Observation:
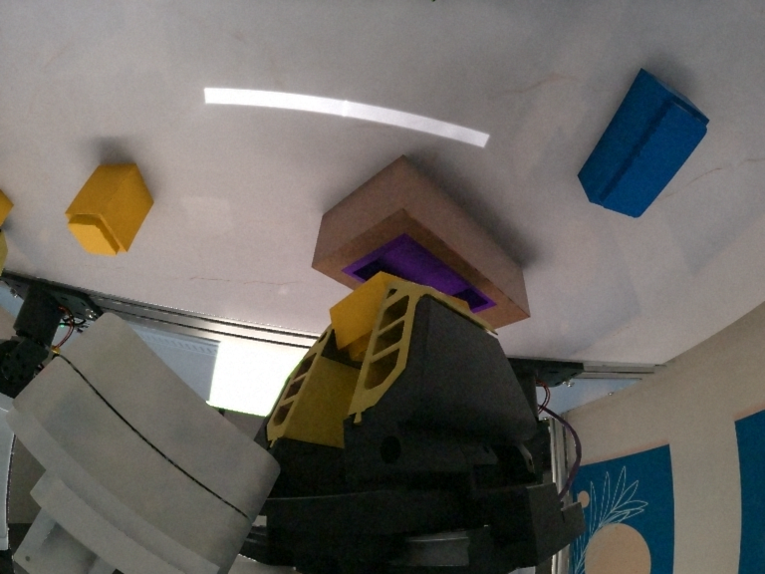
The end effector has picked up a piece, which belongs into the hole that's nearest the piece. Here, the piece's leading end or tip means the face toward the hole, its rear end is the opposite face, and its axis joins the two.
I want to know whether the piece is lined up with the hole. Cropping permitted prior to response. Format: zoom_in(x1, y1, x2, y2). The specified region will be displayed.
zoom_in(170, 80, 510, 420)
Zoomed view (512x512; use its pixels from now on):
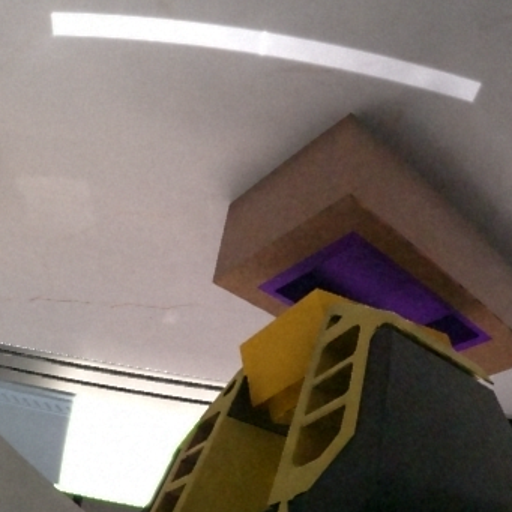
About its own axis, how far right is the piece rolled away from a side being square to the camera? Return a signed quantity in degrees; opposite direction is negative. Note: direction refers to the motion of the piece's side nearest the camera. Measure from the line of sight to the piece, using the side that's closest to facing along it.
-35
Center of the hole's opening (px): (384, 315)
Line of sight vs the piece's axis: 66°
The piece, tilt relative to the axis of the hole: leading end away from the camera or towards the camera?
Towards
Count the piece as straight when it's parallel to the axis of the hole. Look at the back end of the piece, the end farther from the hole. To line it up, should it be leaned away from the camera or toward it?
Toward it
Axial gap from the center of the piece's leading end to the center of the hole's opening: 15.3 mm
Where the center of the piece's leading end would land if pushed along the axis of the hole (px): (354, 297)
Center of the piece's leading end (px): (353, 339)
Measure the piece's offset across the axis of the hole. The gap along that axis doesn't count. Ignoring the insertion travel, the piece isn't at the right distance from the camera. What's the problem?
It's too close to the camera.
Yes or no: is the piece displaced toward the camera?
Yes
